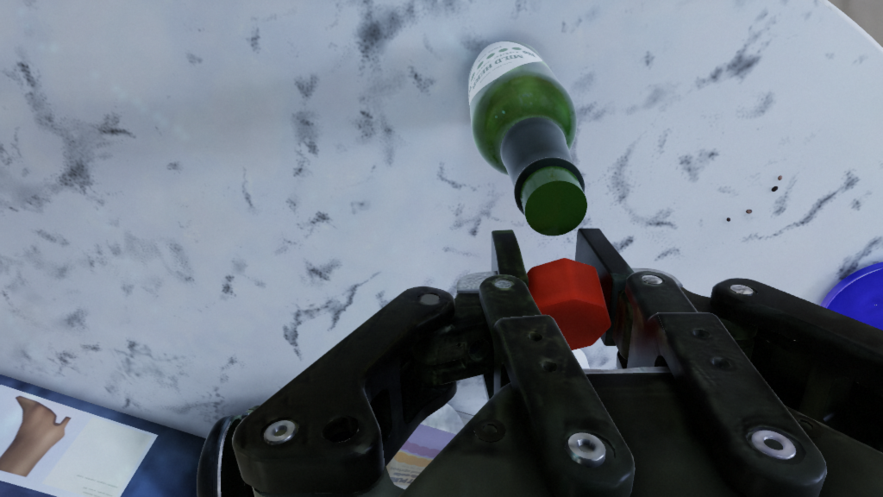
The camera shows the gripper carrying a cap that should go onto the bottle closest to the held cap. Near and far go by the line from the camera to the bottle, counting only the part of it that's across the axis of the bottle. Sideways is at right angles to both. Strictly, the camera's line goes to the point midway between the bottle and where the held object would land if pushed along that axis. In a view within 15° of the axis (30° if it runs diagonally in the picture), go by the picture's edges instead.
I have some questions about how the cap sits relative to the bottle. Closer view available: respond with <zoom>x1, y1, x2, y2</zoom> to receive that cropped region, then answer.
<zoom>420, 150, 650, 380</zoom>
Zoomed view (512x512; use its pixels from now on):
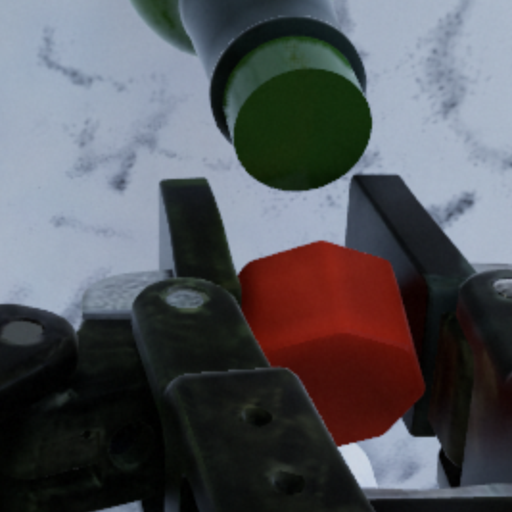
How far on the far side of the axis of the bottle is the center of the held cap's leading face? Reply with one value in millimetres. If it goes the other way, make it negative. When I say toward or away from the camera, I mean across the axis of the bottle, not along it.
10.0
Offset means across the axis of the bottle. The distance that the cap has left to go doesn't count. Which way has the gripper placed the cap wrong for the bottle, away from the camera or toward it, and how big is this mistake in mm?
Away from the camera, 10.0 mm.
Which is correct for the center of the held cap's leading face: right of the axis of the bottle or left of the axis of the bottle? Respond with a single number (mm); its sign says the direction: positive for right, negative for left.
-7.0
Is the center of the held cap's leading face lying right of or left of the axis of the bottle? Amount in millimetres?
7.0 mm left
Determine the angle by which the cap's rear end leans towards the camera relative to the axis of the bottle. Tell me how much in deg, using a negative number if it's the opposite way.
-10
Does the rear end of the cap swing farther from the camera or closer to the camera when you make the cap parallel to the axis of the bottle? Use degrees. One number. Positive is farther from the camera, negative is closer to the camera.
-10
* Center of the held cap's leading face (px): (308, 308)
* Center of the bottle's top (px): (302, 132)
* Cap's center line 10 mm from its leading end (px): (322, 367)
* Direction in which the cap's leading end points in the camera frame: [0.00, -0.67, 0.74]
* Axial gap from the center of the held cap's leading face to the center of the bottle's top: 26.9 mm
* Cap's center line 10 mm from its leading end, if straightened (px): (322, 357)
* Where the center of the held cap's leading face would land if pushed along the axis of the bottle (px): (275, 202)
